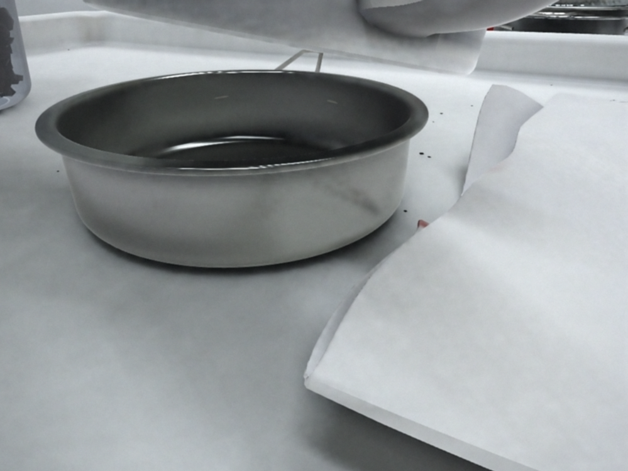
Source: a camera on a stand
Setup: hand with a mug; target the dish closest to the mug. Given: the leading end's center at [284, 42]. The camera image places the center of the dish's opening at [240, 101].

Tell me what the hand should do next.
Swing the mug's back end 10.4 degrees left and 5.5 degrees towards the camera, pivoting on its leading end. Move the mug 11.3 mm left and 16.2 mm away from the camera. Then guide it straight in.
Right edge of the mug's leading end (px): [455, 74]
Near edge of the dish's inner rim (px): [233, 159]
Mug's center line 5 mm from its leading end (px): [288, 17]
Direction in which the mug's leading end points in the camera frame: [-0.17, 0.90, 0.39]
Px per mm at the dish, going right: 3.8
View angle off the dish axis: 77.0 degrees
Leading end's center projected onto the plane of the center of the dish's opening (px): [286, 115]
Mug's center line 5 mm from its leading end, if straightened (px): [284, 17]
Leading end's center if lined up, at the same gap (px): [235, 35]
